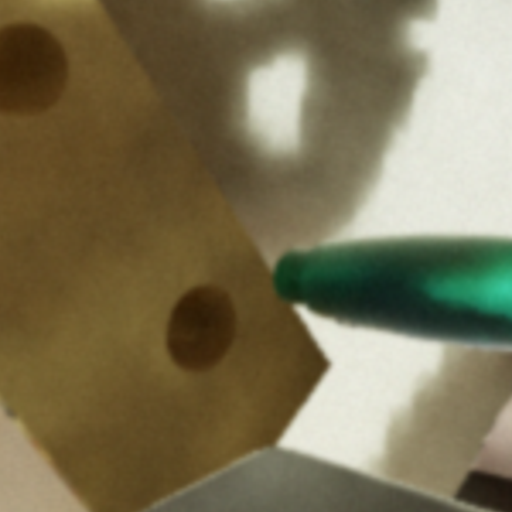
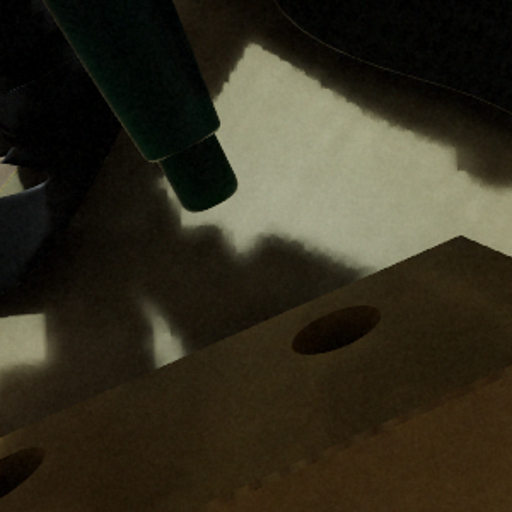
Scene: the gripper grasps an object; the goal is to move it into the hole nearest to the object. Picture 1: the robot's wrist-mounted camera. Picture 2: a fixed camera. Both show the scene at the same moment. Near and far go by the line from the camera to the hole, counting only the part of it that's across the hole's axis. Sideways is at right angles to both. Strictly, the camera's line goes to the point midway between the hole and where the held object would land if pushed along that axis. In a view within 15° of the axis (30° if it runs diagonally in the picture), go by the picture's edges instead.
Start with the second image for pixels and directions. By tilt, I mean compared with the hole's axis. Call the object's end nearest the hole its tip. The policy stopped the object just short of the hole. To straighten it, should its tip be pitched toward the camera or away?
Its tip should be pitched toward the camera.
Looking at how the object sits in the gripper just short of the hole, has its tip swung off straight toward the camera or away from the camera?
Its tip has swung 2° away from the camera.
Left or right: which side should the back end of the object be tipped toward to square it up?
Right
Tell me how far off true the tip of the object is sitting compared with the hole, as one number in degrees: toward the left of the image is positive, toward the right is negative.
-3°
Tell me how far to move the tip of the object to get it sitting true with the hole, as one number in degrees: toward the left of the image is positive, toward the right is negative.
3°
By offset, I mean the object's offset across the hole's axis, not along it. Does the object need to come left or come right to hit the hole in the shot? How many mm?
Right, 8.2 mm
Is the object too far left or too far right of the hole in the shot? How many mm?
Left, 8.2 mm
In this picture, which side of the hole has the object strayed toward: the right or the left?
It has strayed toward the left.
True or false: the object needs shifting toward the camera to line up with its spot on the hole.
True
